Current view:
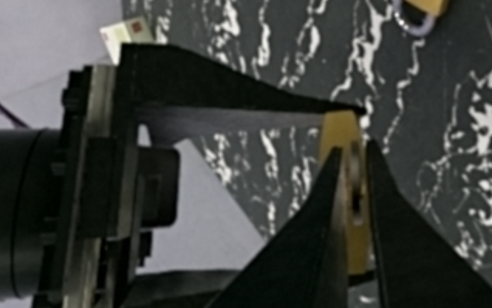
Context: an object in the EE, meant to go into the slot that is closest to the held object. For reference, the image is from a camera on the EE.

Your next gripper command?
Move the object 5.4 mm left. Then push it straight in.
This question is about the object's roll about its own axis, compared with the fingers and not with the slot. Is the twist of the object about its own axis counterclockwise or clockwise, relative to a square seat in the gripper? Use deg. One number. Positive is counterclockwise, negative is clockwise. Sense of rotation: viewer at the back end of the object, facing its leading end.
1
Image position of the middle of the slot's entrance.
(344, 188)
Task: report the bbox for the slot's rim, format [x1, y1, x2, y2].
[339, 177, 349, 200]
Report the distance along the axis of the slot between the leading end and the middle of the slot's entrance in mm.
Hard to tell from nearly end-on: roughly 0 to 18 mm. A look from the side would settle it.
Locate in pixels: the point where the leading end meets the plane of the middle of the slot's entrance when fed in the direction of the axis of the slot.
(362, 187)
